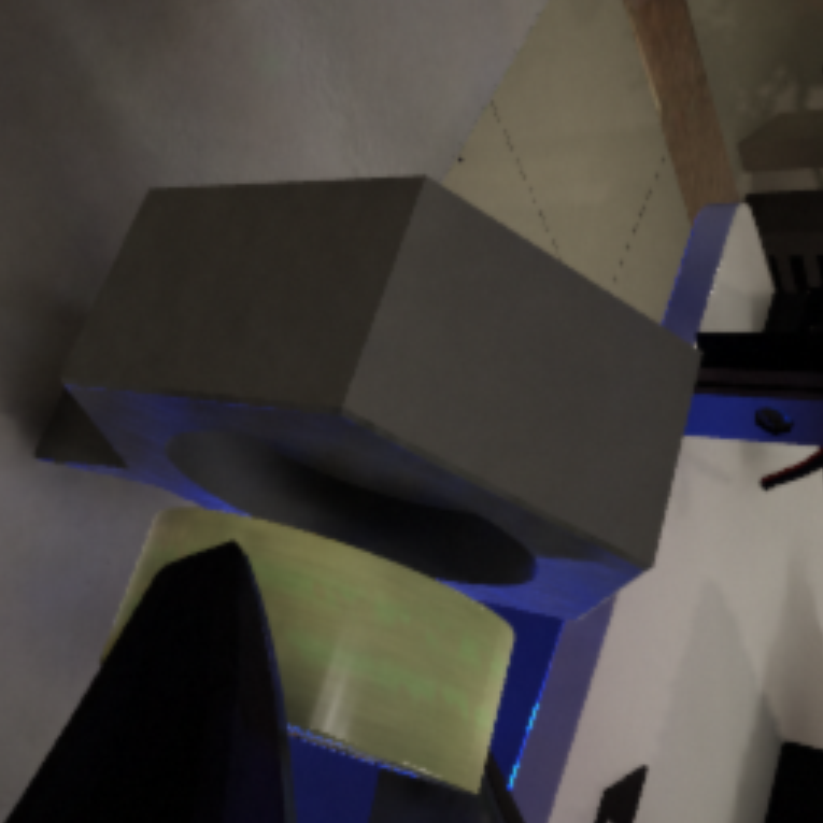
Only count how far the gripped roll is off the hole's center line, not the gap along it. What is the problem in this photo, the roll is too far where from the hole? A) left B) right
B

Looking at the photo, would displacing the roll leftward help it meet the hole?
Yes

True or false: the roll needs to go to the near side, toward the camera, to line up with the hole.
False

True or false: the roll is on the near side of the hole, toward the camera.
True

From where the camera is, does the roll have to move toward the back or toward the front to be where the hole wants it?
back
